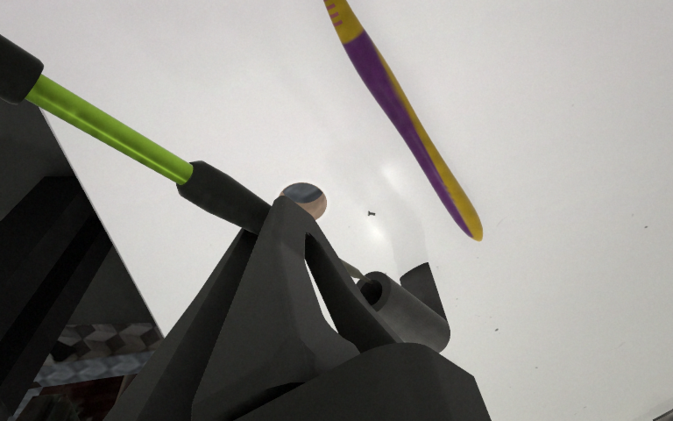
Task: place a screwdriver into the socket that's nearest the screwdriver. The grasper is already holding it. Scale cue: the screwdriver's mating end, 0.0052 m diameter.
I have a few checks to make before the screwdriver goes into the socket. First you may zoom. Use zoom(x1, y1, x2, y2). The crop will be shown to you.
zoom(320, 220, 420, 320)
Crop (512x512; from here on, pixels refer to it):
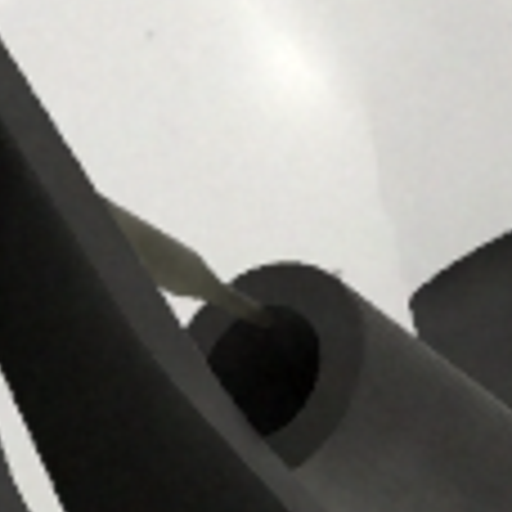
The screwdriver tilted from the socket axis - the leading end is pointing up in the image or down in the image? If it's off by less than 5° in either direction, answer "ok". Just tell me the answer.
ok
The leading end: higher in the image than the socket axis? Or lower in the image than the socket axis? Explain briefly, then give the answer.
Leading end at (271, 324), socket at (259, 372)
Gap along the axis ≈ 1.8 mm
Pushed straight in, it lands at (284, 333)
Its miss has a component of 46.1 px up in the image
Scale that way ≈ 13.39 px/mm
Offset = 46.1 / 13.39 = 3.4 mm
So: higher
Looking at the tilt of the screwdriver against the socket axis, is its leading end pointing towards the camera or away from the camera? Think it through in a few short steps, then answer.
If it were straight, the screwdriver would be seen about 42° from end-on
It's seen about 37° from end-on
Its tail end leans 42 - 37 = 5° towards the camera, so its leading end points away from the camera
So: away
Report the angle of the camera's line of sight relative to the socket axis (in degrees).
42°
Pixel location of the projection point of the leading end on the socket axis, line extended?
(246, 363)
